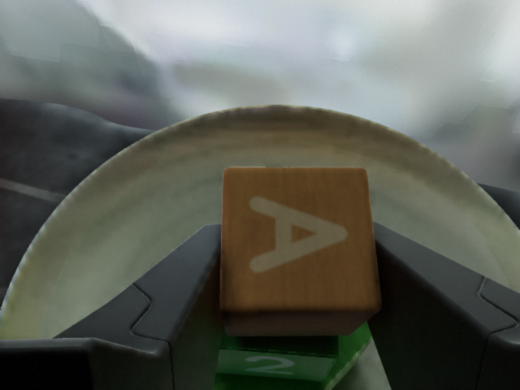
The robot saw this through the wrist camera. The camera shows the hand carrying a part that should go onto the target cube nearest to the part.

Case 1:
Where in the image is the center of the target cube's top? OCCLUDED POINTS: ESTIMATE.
(274, 288)

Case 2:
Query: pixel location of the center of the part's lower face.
(286, 274)

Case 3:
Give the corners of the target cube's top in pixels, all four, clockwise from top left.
(218, 226), (338, 235), (339, 359), (202, 348)

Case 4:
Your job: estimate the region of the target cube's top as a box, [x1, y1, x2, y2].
[202, 226, 339, 359]

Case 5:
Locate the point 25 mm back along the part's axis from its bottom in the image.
(296, 240)

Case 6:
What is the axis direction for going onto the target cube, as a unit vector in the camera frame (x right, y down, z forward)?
[-0.01, 0.51, 0.86]

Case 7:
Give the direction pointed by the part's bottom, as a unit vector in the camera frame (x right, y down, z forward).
[-0.03, 0.41, 0.91]

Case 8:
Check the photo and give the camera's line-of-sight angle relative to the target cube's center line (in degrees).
20.1 degrees

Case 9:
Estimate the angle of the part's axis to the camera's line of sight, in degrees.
15.9 degrees

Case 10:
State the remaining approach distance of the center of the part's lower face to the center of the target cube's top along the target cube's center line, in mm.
2.7 mm

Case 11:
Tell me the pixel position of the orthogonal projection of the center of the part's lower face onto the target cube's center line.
(275, 284)

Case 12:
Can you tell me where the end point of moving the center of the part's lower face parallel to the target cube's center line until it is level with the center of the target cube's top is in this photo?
(286, 278)

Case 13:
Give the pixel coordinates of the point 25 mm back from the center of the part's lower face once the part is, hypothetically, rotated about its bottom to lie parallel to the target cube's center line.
(294, 227)

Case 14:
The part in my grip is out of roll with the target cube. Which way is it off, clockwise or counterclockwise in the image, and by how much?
Counterclockwise, by 5.0°.

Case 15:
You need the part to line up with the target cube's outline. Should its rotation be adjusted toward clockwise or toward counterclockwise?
It should be adjusted toward clockwise.

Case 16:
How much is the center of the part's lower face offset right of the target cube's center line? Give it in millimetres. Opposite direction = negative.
2.5

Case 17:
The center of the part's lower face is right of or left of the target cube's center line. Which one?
right

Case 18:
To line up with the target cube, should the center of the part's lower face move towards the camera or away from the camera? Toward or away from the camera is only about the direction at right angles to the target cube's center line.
towards

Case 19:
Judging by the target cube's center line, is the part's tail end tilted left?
no

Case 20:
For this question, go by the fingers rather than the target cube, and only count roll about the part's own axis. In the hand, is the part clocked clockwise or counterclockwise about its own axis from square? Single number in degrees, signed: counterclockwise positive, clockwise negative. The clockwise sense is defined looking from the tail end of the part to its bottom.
-0.9

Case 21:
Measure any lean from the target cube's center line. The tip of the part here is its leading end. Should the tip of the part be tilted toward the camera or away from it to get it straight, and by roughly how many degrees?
Toward the camera, 6.0°

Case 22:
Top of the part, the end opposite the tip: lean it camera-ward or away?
Away
